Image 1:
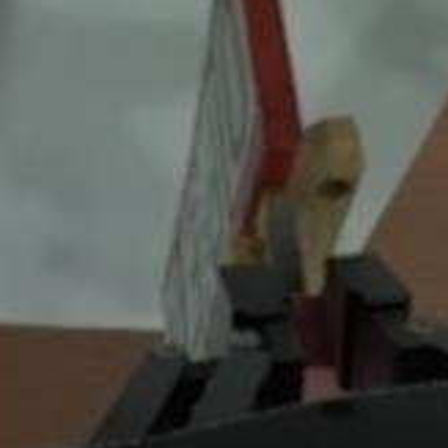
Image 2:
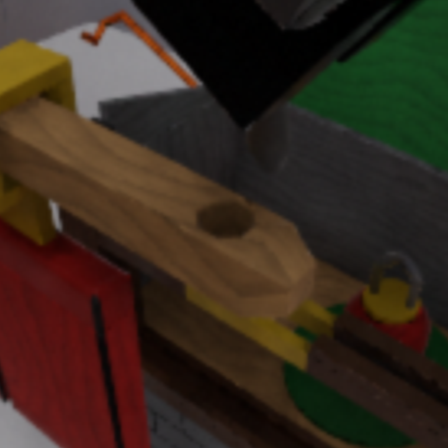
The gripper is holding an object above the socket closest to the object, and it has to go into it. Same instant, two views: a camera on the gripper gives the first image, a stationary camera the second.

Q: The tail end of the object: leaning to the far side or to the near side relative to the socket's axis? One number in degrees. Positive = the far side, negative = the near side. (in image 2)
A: 3

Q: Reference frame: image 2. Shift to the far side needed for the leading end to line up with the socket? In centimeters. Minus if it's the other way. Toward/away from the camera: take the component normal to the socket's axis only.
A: -0.77

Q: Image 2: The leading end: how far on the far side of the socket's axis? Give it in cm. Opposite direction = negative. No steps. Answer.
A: 0.77

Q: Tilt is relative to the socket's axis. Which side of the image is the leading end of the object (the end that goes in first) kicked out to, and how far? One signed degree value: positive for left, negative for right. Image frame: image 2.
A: -8°

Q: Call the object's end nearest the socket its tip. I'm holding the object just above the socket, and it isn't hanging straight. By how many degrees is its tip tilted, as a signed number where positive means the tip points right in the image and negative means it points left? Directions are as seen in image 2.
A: 8°

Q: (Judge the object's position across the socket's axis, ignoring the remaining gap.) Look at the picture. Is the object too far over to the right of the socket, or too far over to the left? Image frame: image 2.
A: right

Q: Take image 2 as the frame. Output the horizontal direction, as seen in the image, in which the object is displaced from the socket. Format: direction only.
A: right
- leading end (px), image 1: (277,199)
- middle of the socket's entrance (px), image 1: (332,188)
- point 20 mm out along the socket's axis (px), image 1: (350,294)
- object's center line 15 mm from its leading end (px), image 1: (289,284)
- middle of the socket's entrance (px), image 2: (226,218)
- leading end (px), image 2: (272,170)
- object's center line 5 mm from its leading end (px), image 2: (268,134)
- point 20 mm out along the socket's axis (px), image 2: (225,59)
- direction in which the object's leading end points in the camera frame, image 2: [0.17, 0.71, 0.69]
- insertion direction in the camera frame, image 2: [0.03, 0.67, 0.74]
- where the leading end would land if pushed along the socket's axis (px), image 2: (272,179)
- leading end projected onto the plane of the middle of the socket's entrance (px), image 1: (276,193)

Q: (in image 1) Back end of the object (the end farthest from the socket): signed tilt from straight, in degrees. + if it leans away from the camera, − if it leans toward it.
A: 9°

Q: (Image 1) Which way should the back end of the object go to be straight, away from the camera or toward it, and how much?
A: Toward the camera, 9 degrees.

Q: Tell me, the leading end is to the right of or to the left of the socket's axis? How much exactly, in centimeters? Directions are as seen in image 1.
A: 0.92 cm left

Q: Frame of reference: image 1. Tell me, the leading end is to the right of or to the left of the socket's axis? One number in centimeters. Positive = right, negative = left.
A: -0.92
